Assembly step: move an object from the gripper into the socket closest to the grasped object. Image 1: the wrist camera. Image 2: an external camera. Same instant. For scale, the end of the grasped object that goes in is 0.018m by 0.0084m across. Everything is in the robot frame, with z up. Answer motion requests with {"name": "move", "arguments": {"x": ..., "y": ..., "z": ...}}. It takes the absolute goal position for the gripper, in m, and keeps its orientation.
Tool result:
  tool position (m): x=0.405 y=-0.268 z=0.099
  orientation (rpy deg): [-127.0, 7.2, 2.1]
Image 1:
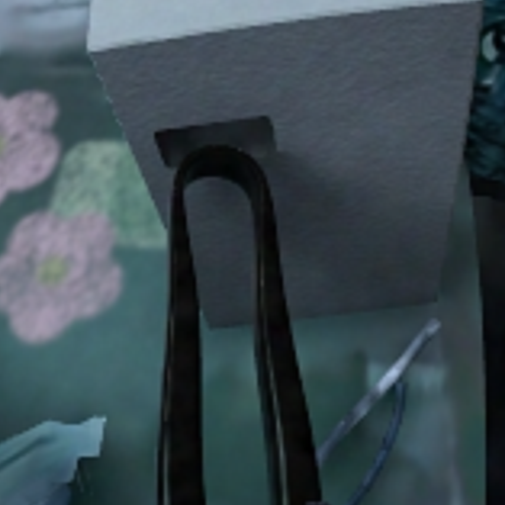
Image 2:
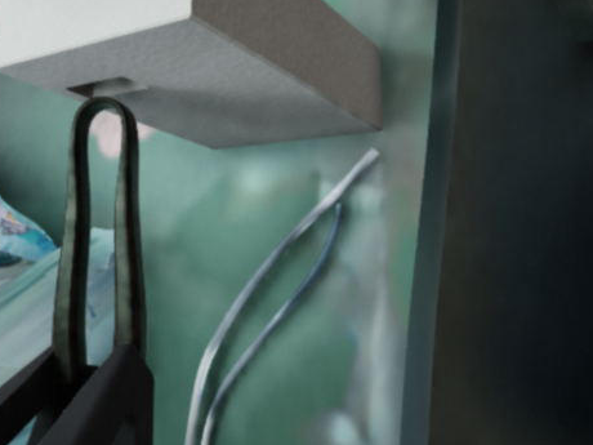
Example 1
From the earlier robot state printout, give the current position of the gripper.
x=0.405 y=-0.268 z=0.099
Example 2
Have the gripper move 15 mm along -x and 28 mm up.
{"name": "move", "arguments": {"x": 0.390, "y": -0.268, "z": 0.127}}
